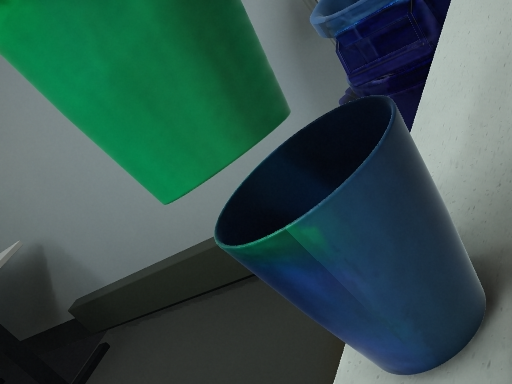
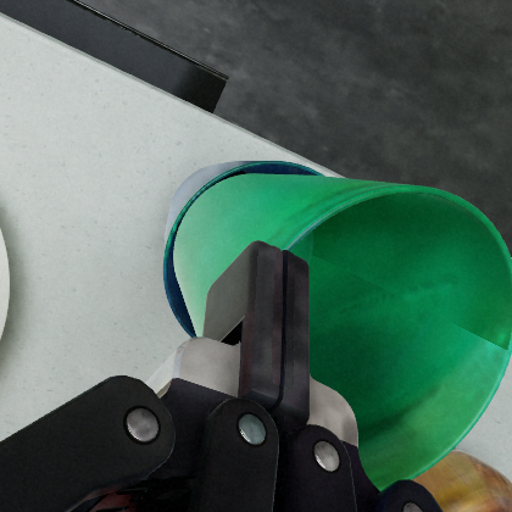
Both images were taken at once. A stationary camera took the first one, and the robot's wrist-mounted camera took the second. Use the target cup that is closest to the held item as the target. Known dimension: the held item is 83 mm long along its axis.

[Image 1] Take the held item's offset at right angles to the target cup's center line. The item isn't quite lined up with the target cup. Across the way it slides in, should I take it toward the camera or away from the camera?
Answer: away
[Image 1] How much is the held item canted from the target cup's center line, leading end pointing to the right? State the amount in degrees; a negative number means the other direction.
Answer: -4
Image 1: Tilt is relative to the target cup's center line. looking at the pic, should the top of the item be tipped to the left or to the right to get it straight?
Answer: left
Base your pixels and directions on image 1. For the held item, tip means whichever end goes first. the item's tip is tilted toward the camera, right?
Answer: yes
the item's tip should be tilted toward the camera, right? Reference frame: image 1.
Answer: no
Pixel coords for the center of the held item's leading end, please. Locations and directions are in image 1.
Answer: (227, 157)
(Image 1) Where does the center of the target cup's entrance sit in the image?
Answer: (298, 167)
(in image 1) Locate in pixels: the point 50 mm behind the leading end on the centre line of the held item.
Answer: (132, 28)
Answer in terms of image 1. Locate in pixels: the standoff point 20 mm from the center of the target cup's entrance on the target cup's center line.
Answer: (263, 124)
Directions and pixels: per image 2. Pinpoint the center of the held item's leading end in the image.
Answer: (245, 248)
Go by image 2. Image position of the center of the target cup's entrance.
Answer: (268, 265)
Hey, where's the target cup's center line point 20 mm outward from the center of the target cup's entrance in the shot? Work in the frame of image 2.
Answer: (284, 282)
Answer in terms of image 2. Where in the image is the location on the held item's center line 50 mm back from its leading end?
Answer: (318, 301)
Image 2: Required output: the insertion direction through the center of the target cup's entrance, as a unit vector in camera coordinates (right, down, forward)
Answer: [-0.23, -0.24, 0.94]
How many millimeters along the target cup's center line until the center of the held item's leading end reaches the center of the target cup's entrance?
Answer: 21.7 mm
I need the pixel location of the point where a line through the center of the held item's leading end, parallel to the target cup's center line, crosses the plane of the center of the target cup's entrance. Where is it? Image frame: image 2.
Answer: (231, 232)
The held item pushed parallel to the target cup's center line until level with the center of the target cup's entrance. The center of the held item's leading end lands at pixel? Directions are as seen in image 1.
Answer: (268, 205)
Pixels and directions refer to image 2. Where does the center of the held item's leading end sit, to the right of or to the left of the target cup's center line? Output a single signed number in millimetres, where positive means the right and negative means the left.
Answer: -14.1
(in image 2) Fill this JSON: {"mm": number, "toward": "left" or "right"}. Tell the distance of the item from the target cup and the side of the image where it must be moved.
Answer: {"mm": 14.1, "toward": "right"}
